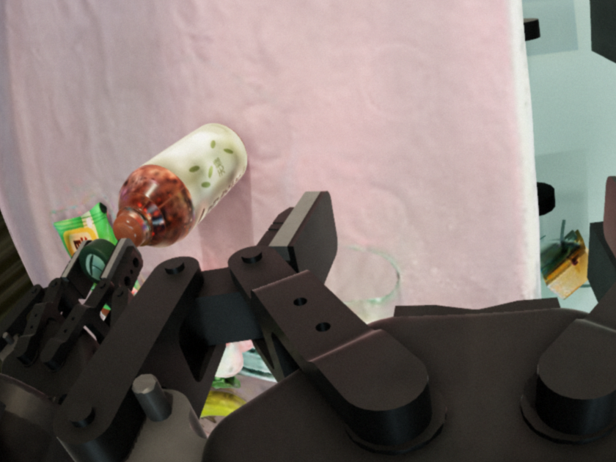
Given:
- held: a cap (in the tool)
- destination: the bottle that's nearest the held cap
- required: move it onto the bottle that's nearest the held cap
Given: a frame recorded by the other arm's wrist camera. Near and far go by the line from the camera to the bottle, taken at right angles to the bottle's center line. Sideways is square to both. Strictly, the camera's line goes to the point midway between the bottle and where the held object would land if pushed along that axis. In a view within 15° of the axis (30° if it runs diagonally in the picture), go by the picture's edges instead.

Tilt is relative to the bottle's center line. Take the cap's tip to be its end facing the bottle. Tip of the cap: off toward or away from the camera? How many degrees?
Away, 4°
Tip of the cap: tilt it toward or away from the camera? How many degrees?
Toward, 4°
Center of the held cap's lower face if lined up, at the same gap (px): (105, 252)
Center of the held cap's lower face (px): (108, 257)
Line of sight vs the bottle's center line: 48°
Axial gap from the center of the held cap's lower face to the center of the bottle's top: 23.9 mm
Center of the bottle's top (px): (123, 235)
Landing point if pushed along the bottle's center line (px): (126, 240)
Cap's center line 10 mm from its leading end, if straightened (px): (100, 265)
